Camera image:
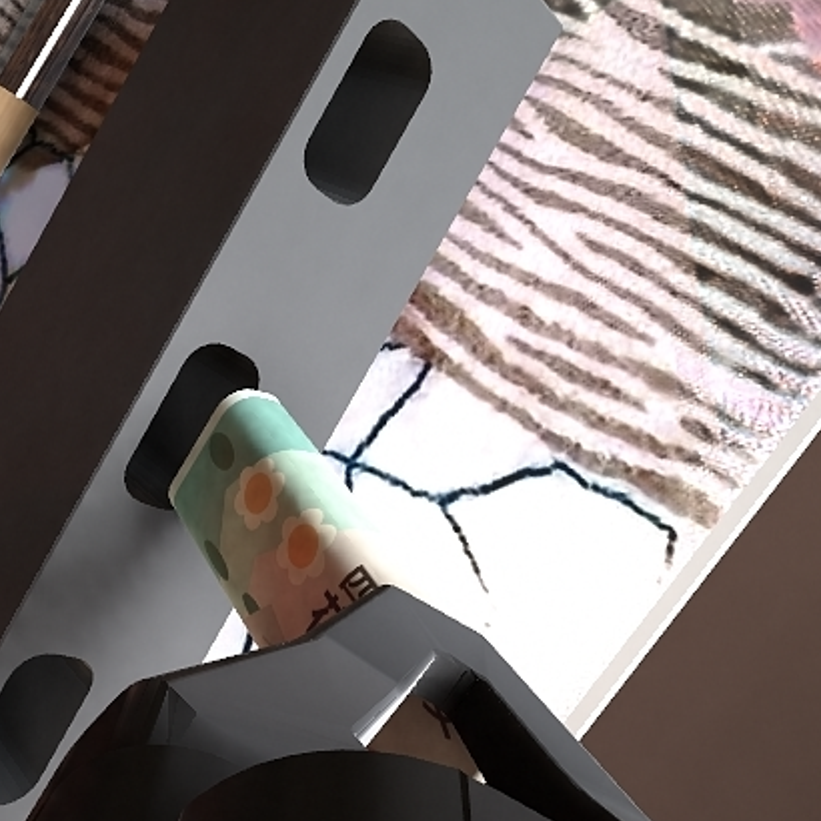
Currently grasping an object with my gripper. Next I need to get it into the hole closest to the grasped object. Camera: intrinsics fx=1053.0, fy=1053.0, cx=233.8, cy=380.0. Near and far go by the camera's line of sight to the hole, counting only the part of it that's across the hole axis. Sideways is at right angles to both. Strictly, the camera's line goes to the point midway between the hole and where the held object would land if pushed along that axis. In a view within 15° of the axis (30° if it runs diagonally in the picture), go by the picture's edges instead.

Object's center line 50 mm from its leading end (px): (392, 696)
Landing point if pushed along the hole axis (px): (194, 428)
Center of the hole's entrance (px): (193, 428)
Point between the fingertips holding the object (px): (371, 696)
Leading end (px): (222, 448)
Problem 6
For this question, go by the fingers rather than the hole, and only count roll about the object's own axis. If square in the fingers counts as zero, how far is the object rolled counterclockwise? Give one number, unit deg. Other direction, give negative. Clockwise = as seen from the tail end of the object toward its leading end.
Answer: 1
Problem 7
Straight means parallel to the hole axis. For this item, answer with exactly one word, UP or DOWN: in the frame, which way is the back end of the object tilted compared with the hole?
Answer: DOWN
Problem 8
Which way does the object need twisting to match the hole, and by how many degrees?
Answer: Clockwise, 11°
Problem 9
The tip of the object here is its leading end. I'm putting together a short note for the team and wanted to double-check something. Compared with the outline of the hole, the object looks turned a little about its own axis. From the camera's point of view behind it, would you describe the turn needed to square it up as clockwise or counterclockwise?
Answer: Clockwise
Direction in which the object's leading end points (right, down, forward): [-0.43, -0.56, 0.71]
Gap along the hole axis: 8 mm
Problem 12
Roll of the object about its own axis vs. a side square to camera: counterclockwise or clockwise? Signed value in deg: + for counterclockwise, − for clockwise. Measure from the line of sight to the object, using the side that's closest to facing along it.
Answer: 33
